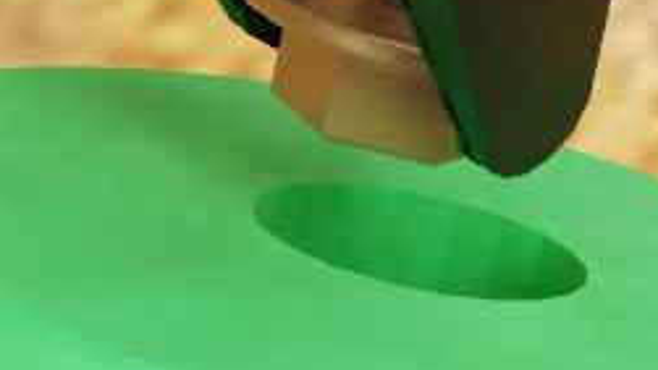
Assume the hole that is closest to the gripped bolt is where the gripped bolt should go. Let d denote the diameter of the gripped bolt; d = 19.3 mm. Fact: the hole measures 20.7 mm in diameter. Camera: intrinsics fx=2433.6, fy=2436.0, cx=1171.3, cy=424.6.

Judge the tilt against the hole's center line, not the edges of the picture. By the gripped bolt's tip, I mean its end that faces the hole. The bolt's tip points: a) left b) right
a

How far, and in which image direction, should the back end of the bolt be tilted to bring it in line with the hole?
2° to the left

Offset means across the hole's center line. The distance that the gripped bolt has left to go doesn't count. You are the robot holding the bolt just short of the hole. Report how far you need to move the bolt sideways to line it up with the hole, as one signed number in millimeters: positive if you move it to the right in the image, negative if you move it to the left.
+3.8 mm

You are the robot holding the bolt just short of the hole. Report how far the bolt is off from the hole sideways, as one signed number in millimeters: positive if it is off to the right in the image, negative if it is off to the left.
-3.8 mm

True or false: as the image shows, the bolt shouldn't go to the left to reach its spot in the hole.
True

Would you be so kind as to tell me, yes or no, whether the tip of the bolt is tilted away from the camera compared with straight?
Yes

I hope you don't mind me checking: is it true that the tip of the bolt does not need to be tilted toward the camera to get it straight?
No

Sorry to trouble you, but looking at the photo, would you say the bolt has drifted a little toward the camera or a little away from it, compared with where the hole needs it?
toward

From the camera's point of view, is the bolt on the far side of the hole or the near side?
The near side
